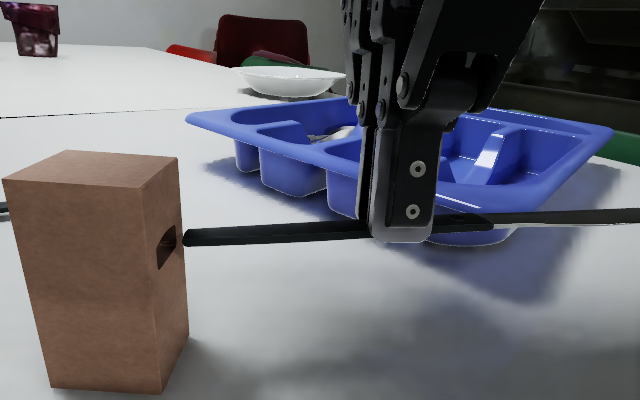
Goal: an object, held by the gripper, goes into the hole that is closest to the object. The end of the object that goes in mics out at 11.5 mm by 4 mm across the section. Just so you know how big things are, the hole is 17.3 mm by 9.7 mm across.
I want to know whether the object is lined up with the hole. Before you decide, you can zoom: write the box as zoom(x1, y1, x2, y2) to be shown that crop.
zoom(120, 180, 310, 370)
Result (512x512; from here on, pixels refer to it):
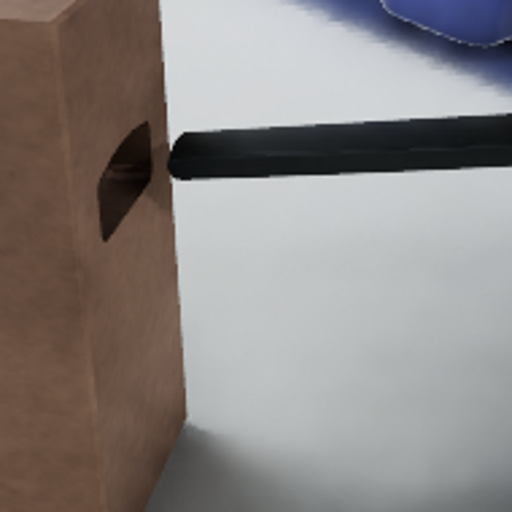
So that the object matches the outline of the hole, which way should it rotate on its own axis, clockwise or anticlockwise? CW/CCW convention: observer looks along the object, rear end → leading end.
Anticlockwise
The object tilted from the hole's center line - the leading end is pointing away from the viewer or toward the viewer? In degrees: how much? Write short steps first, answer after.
If it were straight, the object would be seen about 72° from end-on
It's seen about 81° from end-on
Its rear end leans 81 - 72 = 9° away from the viewer, so its leading end points toward the viewer
Answer: 9° toward
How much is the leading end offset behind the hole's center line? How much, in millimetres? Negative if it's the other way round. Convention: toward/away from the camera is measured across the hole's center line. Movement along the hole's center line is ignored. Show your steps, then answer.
Leading end at x=170, y=155, hole at x=126, y=175
Gap along the axis ≈ 3.1 mm
Pushed straight in, it lands at x=145, y=153
Its miss has a component of 16.8 px away from the viewer
Scale that way ≈ 2.78 px/mm
Offset = 16.8 / 2.78 = 6.0 mm
Answer: 6.0
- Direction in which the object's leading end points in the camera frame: [-0.98, 0.04, -0.17]
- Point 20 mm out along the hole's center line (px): x=290, y=186
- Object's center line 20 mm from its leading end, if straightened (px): x=327, y=165
